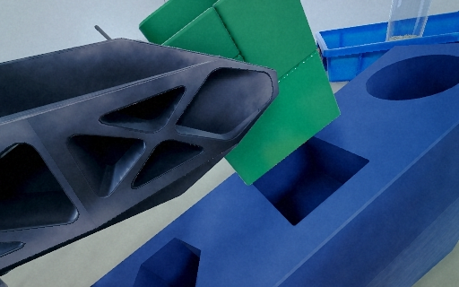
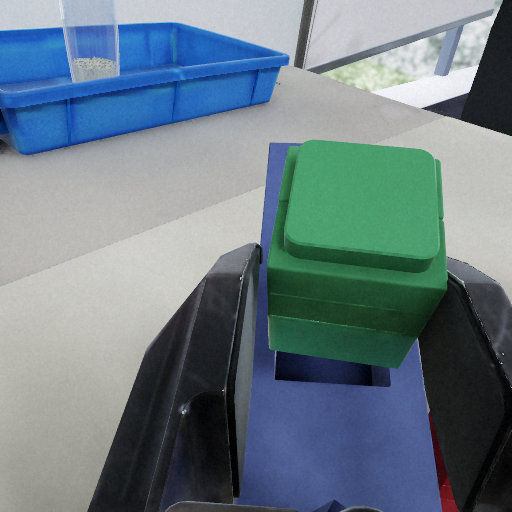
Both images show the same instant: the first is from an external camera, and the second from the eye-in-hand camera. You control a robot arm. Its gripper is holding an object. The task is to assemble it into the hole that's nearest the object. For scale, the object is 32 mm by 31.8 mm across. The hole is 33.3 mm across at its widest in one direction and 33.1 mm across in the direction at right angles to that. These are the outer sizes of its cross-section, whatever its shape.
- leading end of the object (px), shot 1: [267, 130]
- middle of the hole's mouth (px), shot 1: [298, 169]
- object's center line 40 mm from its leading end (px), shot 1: [193, 8]
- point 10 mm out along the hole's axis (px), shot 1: [289, 151]
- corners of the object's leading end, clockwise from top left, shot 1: [216, 141], [280, 91], [342, 113], [248, 187]
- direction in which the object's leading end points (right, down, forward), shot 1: [0.53, 0.69, 0.50]
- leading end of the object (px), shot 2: [337, 302]
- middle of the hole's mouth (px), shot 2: [330, 331]
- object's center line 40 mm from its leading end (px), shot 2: [360, 203]
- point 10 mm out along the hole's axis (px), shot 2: [334, 315]
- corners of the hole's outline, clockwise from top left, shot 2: [278, 283], [381, 288], [391, 387], [273, 379]
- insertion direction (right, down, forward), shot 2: [0.03, 0.60, 0.80]
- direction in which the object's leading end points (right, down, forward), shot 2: [0.04, 0.55, 0.83]
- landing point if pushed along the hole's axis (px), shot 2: [329, 342]
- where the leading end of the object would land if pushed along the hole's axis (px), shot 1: [290, 174]

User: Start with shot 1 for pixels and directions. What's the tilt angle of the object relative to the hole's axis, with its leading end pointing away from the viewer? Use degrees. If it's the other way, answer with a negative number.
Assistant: 1

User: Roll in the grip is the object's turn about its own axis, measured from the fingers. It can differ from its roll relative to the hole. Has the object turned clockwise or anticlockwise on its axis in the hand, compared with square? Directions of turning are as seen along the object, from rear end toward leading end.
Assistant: clockwise

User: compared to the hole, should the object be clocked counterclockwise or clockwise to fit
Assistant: counterclockwise

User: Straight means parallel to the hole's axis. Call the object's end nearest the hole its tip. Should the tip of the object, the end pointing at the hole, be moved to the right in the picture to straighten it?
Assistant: No

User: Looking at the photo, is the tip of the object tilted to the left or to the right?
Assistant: To the right.

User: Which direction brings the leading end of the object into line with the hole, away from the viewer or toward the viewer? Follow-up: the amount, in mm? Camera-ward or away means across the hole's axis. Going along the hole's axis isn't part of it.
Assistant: away, 0.9 mm

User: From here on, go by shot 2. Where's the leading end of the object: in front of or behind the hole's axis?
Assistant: in front

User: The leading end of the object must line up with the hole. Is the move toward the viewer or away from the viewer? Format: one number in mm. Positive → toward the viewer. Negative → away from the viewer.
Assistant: -3.6
